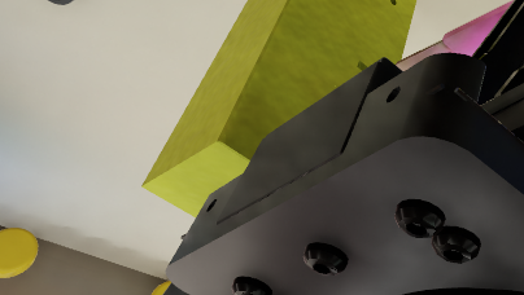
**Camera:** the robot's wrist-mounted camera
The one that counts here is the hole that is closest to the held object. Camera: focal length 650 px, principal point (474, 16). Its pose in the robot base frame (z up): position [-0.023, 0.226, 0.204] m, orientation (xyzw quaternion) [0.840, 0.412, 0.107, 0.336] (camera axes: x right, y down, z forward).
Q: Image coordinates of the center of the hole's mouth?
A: (371, 74)
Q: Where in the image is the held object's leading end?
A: (407, 73)
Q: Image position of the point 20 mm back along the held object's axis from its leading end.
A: (445, 55)
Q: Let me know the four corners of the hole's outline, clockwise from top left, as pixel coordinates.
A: (359, 60), (385, 81), (383, 88), (357, 66)
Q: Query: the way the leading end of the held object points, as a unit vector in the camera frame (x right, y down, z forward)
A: [-0.68, 0.34, 0.65]
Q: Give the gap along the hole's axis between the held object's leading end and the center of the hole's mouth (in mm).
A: 12.1
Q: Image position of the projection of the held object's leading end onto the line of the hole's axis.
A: (395, 60)
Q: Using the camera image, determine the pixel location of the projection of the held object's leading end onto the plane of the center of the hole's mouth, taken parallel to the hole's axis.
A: (383, 86)
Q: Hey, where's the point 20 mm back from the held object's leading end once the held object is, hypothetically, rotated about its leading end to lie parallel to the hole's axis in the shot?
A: (451, 49)
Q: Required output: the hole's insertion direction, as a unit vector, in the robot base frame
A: [0.00, -1.00, 0.00]
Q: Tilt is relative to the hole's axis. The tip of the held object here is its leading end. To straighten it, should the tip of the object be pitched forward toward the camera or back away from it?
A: The tip should be pitched forward toward the camera.
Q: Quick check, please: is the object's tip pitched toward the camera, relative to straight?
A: No
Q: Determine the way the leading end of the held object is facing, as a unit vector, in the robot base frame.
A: [0.08, -0.98, -0.20]
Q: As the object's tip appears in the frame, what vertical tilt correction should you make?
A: Tip tilted down
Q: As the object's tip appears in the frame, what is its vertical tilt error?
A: Tip tilted up
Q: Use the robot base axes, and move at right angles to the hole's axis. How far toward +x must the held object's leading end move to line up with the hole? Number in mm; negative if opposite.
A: -6.1
